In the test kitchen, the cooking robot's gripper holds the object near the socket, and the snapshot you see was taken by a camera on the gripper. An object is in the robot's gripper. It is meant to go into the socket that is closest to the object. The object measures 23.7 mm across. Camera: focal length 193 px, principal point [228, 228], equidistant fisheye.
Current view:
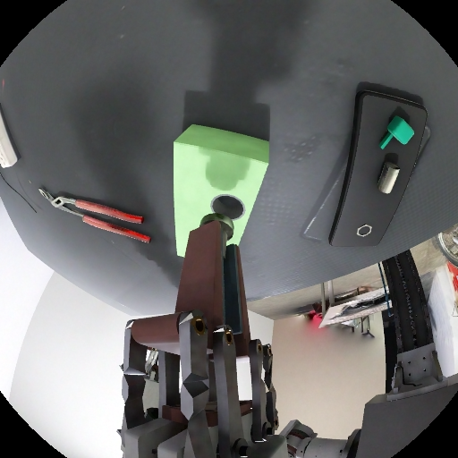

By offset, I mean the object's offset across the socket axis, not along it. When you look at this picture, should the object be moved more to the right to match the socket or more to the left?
right

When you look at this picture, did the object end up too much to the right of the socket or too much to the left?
left

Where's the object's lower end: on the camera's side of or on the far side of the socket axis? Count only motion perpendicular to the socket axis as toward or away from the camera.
Camera's side

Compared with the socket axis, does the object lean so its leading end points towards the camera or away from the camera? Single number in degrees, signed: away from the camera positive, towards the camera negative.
+1.8

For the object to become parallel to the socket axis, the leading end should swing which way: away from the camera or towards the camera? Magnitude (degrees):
Towards, 1.8°

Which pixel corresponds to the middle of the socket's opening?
[227, 208]

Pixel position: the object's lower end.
[217, 225]

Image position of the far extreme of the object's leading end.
[214, 235]

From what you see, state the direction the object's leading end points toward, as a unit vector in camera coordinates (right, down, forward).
[0.08, -0.74, 0.67]

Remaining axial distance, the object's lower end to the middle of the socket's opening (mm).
27.8 mm

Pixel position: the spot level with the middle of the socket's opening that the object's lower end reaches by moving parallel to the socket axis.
[224, 200]
